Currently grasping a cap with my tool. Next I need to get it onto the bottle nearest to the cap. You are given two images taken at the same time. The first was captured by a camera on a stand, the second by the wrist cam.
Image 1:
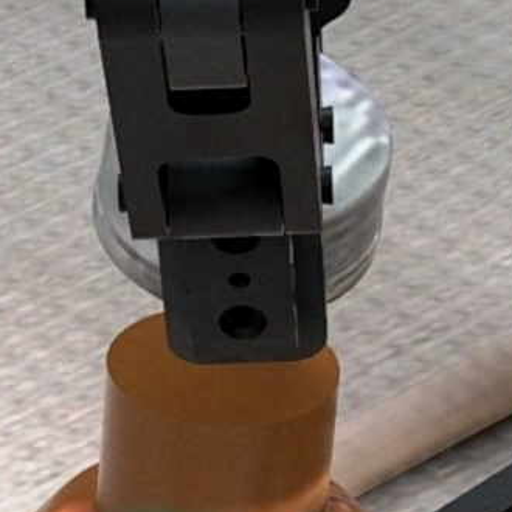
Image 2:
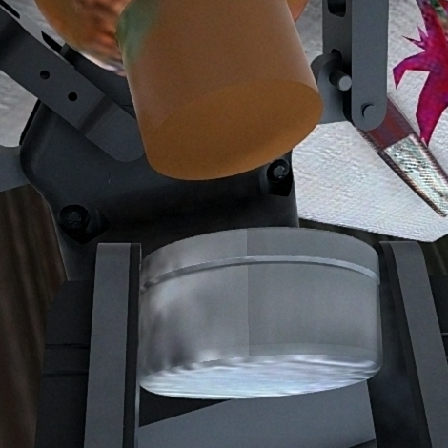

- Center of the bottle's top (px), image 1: (223, 364)
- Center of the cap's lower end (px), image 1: (235, 220)
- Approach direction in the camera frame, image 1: [-0.06, 0.86, 0.50]
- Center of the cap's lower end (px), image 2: (258, 268)
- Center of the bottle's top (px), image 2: (236, 134)
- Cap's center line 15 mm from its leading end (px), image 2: (263, 356)
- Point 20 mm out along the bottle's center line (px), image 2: (270, 230)
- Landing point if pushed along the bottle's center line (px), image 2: (215, 139)
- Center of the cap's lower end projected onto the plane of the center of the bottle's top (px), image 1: (225, 379)

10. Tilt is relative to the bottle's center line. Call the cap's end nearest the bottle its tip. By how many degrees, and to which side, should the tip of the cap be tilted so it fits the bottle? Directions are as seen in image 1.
3.7° to the right

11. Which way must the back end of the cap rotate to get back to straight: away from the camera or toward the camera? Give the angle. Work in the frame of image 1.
Away from the camera, 14.3°

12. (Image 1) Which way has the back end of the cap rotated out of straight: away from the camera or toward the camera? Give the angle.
Toward the camera, 14.3°

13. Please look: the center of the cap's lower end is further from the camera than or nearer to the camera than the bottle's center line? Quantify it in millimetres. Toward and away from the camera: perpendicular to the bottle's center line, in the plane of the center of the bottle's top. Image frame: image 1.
Nearer, 4 mm

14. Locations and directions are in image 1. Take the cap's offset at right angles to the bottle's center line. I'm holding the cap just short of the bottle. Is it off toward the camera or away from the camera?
It's off toward the camera.

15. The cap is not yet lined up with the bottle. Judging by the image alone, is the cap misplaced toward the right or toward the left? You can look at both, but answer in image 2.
Toward the left
